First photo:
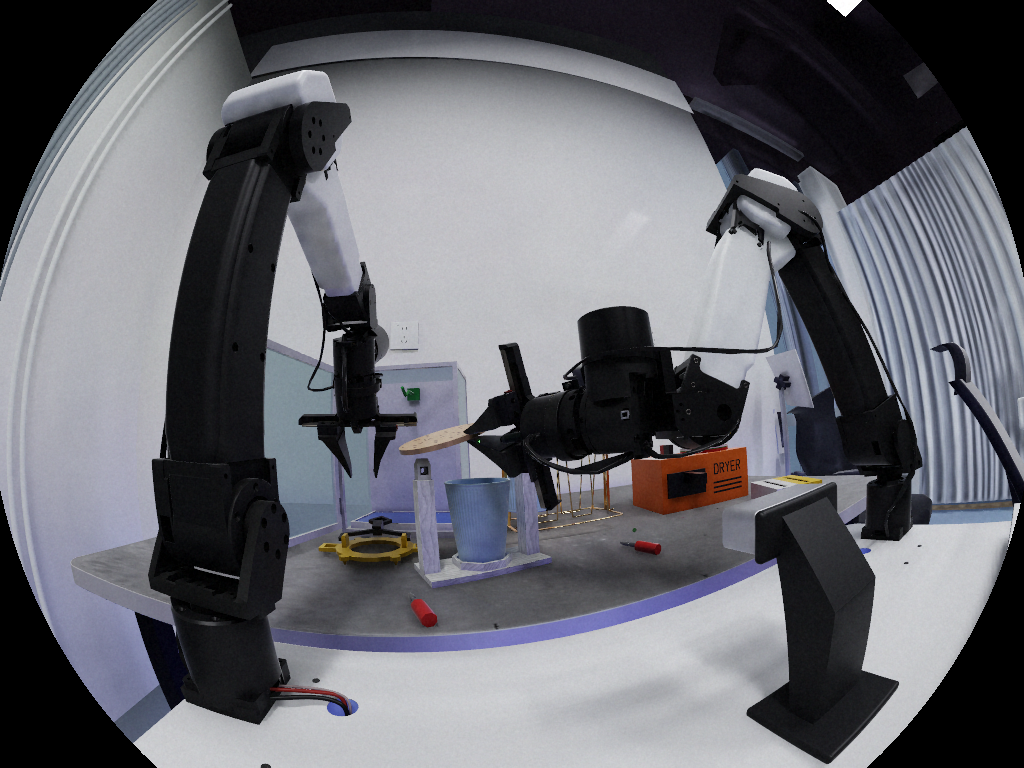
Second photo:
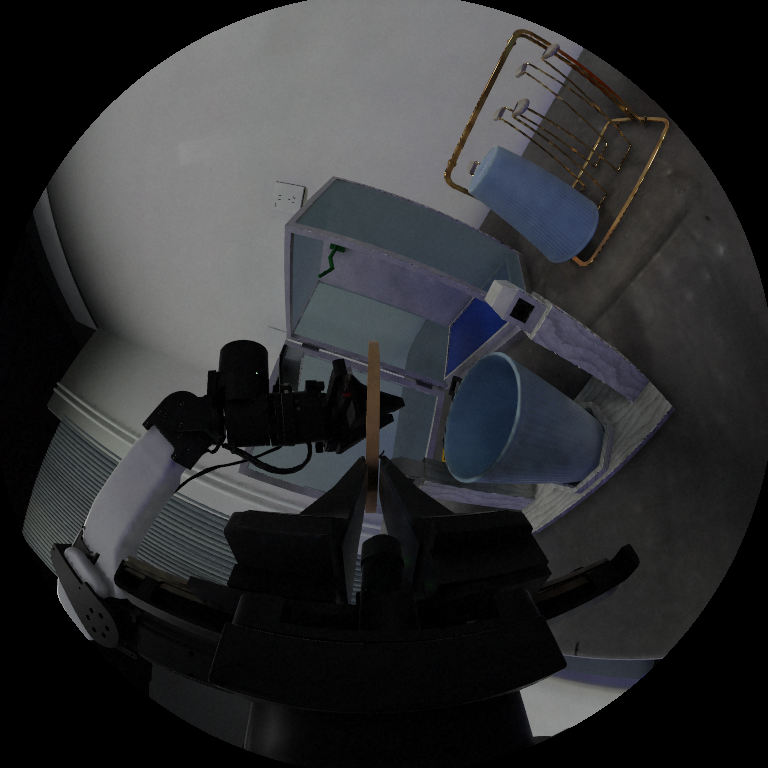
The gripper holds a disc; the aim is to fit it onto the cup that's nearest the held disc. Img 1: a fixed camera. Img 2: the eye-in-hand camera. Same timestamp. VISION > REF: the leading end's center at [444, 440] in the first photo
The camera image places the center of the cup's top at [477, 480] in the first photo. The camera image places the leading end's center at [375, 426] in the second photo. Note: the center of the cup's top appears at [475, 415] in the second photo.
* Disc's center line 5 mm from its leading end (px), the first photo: [442, 436]
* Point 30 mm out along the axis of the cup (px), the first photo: [475, 456]
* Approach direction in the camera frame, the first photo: [0.06, 0.98, -0.17]
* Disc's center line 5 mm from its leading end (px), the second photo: [367, 426]
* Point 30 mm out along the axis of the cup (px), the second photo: [432, 401]
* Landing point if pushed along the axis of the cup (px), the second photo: [444, 446]
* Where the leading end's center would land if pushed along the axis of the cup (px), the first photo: [446, 482]
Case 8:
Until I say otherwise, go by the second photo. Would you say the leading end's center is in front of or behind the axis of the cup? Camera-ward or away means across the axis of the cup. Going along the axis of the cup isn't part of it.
Behind
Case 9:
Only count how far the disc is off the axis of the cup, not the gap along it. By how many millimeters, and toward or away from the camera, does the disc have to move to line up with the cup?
30.0 mm toward the camera.
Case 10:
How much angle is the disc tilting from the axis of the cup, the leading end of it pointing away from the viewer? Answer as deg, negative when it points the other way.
-7
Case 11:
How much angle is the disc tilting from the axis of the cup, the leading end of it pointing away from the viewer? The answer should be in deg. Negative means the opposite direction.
-7
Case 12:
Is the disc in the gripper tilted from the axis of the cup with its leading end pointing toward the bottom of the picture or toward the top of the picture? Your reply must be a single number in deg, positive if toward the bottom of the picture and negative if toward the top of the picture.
-16
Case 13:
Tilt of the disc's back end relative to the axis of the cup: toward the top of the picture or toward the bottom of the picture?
Down
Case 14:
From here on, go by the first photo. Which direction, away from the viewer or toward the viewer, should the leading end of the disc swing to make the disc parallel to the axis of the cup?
Toward
